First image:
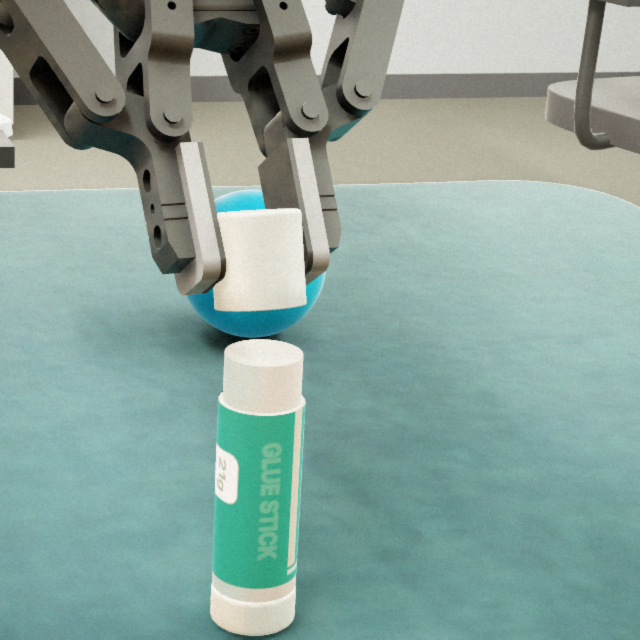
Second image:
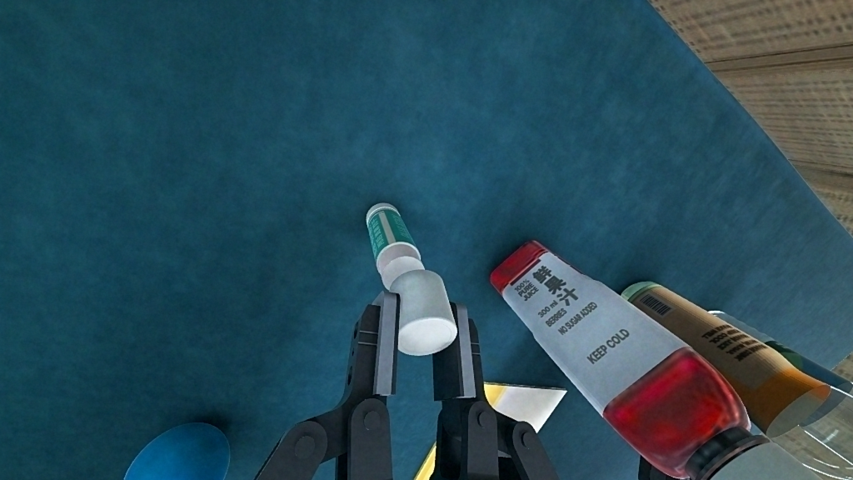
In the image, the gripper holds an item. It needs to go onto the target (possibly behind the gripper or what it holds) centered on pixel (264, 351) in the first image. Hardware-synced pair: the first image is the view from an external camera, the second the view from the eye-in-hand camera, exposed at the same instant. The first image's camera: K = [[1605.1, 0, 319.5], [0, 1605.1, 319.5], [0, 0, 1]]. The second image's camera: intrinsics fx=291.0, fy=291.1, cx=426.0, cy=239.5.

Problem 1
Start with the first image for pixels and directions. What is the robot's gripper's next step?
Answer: Tilt the item's back end 6° right and 13° to the near side, pivoting on its leading end. Move the item 1.6 mm right and 3.0 mm to the far side. Then guide it straight on.
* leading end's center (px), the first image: (260, 306)
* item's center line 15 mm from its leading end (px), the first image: (257, 251)
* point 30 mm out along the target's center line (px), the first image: (269, 248)
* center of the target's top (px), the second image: (404, 275)
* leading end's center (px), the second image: (416, 289)
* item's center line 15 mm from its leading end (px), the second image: (421, 315)
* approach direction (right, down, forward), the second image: [-0.26, -0.41, 0.88]
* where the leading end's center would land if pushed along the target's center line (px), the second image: (410, 273)
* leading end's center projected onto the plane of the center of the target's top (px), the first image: (258, 355)
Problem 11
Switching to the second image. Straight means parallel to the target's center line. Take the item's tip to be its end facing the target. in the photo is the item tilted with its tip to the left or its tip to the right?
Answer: right
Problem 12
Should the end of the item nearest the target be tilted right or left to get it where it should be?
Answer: left
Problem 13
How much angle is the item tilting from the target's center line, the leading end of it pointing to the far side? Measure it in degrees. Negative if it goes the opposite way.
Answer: -12
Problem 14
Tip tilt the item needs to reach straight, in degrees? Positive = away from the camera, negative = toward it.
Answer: +12°
